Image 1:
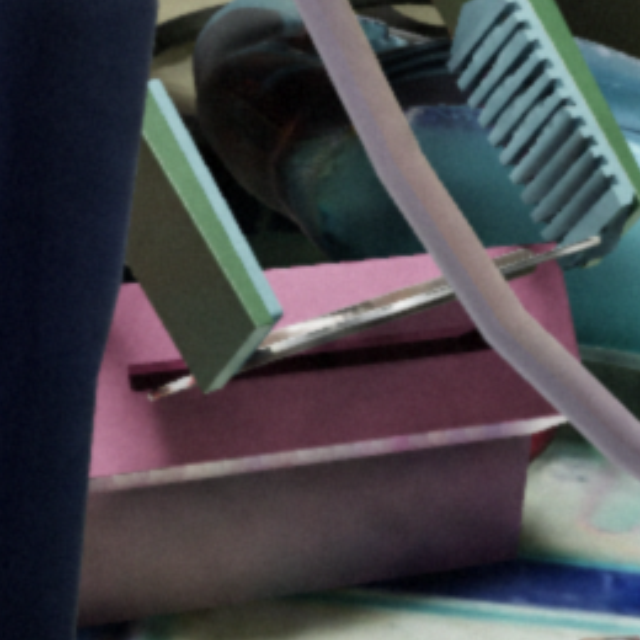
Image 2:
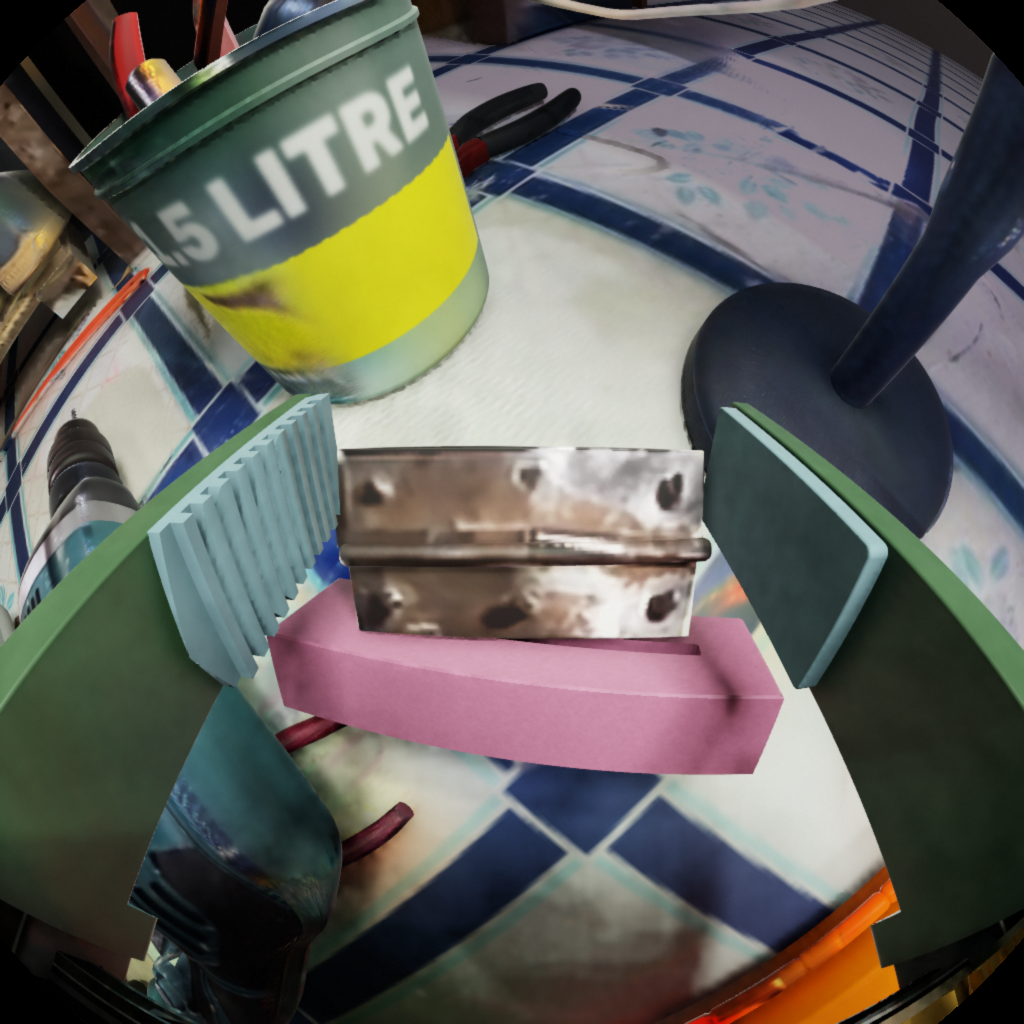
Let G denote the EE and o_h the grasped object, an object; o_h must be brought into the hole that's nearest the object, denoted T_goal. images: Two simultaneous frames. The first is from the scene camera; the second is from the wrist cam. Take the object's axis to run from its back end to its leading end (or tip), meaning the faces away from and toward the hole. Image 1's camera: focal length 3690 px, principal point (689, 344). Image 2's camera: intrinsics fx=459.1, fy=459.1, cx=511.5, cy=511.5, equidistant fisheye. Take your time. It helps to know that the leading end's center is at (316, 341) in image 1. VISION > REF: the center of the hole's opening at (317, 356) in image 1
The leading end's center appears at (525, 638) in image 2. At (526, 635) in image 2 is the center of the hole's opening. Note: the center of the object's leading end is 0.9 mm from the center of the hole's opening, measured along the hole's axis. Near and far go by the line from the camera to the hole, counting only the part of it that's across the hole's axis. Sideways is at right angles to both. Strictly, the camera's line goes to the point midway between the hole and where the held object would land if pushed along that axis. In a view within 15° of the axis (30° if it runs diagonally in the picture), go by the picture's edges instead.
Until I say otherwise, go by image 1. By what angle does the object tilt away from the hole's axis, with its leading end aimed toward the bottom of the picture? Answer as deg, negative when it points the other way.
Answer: -1
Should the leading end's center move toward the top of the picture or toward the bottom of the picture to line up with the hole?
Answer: down
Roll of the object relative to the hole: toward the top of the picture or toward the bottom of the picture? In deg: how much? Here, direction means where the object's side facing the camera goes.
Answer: down, 10°
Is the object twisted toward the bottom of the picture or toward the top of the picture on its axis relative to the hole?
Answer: down
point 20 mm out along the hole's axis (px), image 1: (373, 333)
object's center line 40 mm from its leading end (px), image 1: (432, 294)
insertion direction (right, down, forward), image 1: [-0.56, 0.21, 0.80]
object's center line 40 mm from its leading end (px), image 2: (533, 442)
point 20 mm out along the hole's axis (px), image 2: (530, 547)
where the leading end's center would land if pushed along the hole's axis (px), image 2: (525, 642)
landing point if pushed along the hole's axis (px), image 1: (314, 342)
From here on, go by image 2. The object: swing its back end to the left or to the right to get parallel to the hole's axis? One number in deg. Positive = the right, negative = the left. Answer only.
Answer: 0
